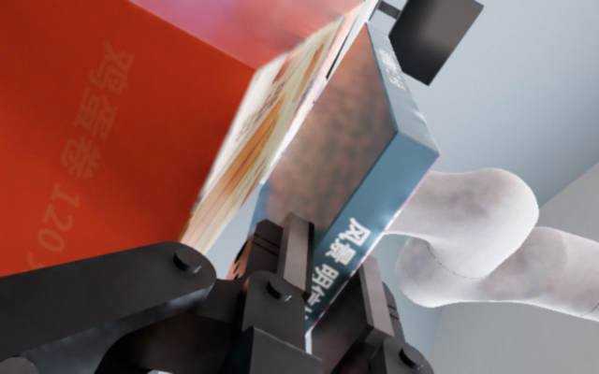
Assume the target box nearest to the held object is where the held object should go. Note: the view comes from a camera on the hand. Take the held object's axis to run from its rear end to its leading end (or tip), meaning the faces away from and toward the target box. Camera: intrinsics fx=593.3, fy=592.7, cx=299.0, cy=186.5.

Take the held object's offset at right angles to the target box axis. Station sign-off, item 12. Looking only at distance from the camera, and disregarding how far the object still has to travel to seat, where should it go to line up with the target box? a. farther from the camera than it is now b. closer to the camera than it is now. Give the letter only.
a
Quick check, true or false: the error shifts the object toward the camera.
True
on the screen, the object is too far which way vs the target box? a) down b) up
a
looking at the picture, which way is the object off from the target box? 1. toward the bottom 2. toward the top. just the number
1
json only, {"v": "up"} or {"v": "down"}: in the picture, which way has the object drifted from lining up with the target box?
{"v": "down"}
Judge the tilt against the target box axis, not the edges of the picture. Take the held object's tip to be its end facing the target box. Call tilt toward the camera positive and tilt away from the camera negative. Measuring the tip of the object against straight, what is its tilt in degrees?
+10°
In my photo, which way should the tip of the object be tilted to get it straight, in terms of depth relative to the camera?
Away from the camera
